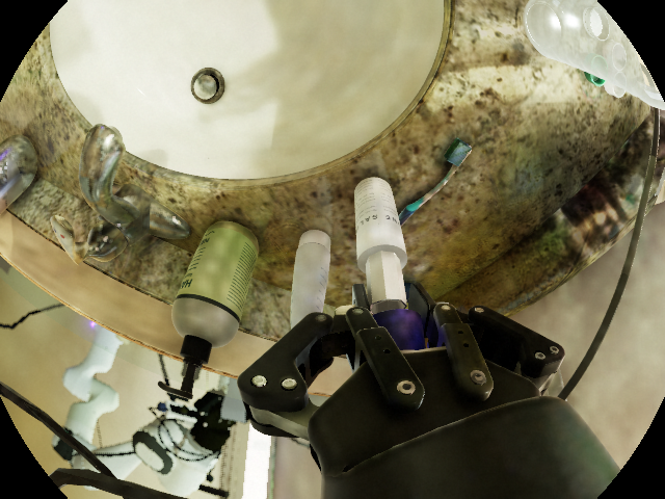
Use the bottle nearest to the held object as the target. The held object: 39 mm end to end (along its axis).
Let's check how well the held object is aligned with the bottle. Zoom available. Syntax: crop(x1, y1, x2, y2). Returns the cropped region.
crop(350, 260, 460, 370)
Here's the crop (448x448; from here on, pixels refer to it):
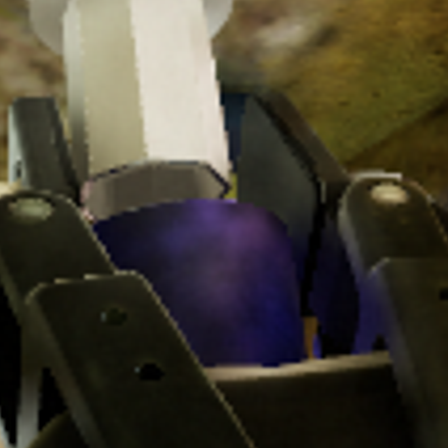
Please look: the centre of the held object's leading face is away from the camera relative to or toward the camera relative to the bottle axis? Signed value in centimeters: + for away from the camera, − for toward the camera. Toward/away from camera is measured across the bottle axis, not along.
0.65
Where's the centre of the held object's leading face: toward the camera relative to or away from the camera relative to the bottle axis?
Away
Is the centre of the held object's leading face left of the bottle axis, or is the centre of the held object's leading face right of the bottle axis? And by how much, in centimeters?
Right, 0.21 cm
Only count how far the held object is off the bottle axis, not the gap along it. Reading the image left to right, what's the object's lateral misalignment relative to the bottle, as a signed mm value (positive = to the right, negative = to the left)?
+2.1 mm
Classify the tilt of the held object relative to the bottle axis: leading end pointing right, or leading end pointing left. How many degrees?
Left, 1°
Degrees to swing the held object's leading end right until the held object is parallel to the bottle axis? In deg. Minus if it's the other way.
1
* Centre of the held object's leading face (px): [173, 254]
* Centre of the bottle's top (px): [153, 197]
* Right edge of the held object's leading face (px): [288, 237]
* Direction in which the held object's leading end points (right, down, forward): [0.02, -0.73, 0.68]
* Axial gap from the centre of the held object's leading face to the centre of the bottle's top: 0.66 cm
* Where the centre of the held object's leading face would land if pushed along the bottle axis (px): [169, 215]
